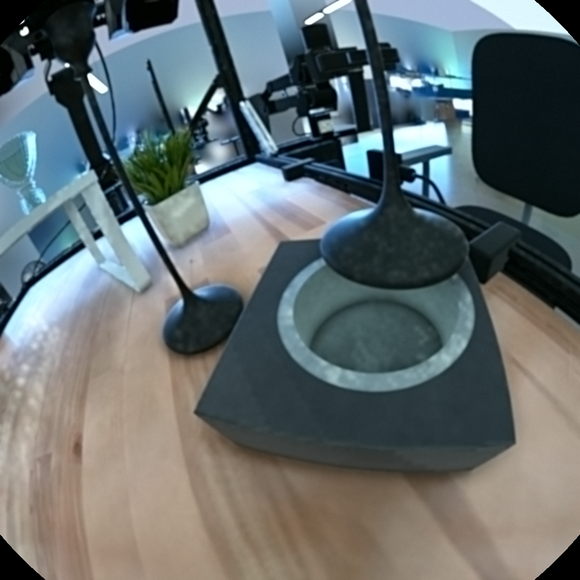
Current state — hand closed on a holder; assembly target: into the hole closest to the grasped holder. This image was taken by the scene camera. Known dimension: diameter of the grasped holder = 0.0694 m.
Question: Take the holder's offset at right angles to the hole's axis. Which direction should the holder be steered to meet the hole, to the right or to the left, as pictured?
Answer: It should be steered to the left.
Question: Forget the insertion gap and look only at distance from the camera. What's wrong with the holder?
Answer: Too far from the camera.
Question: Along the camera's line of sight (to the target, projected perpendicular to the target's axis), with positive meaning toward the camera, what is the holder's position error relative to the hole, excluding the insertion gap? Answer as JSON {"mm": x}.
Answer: {"mm": -25.1}
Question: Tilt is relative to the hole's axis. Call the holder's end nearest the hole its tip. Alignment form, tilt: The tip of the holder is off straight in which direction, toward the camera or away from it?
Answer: The tip is off straight by 3° toward the camera.
